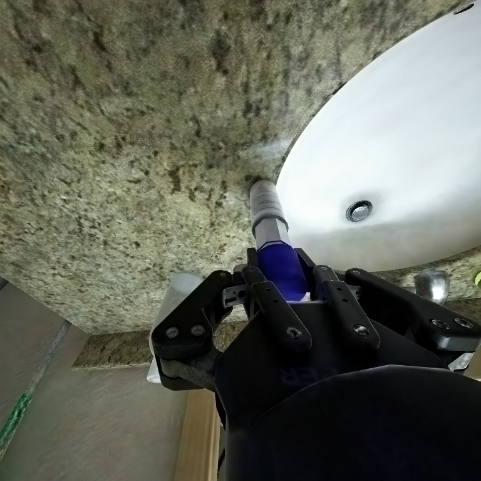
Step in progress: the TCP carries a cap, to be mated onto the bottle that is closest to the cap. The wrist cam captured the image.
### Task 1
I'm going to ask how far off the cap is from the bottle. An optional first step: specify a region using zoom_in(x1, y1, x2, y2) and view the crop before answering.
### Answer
zoom_in(230, 210, 340, 320)
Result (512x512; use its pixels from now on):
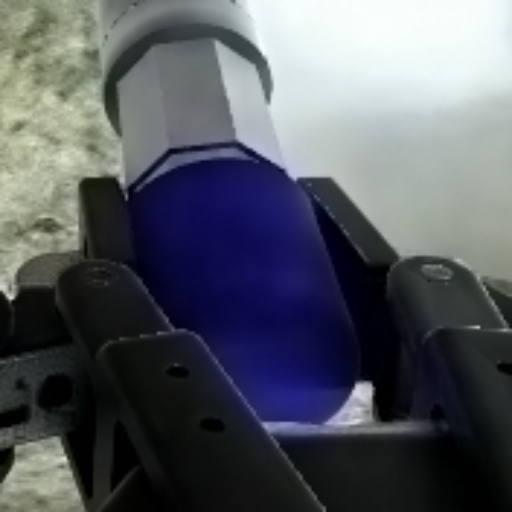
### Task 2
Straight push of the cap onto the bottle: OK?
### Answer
Not yet. Move the cap 5 mm closer to the camera. Then guide it straight on.
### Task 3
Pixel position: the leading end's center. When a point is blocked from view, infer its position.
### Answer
[213, 234]
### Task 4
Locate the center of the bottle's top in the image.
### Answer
[207, 204]
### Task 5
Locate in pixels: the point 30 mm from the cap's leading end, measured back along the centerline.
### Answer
[244, 369]
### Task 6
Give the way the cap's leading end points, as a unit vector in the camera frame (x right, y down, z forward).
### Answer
[-0.01, -0.62, 0.78]
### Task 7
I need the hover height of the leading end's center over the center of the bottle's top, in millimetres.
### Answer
3 mm
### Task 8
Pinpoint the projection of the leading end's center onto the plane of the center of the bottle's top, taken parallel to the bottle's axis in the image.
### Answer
[211, 223]
